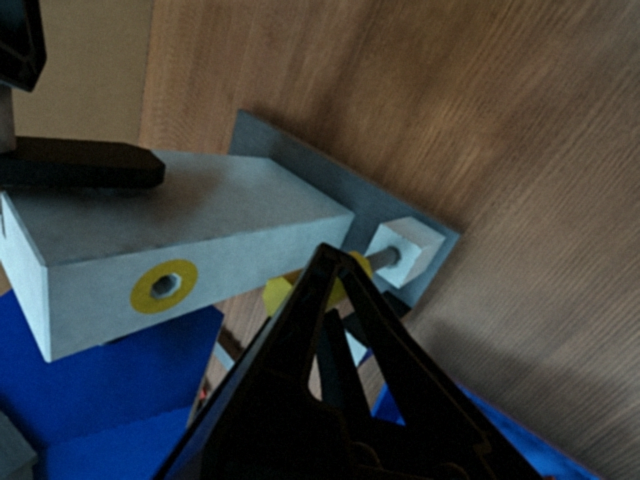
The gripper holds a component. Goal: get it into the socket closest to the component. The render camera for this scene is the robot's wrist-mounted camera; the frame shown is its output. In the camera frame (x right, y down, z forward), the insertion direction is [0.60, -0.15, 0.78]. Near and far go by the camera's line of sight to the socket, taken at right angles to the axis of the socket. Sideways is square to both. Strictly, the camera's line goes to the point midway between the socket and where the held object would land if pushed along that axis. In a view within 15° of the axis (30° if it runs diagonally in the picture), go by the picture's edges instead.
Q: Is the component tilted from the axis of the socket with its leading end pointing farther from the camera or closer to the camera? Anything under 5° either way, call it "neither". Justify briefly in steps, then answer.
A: Leading end at (392, 254)
30 mm back along its center line: (361, 267)
If it were straight, that would be at (362, 267)
The difference has a component of 0.5 px farther from the camera
At about 2.01 px/mm, that's 0.5 / 2.01 = 0.2 mm
Its rear end leans asin(0.2 / 30) = 0° that way
So: neither

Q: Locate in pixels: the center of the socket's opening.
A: (389, 256)

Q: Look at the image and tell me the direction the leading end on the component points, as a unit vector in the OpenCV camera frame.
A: [0.61, -0.15, 0.78]

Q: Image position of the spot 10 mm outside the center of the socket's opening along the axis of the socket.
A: (380, 260)

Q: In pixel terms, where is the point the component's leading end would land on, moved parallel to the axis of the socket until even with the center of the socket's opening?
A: (392, 254)
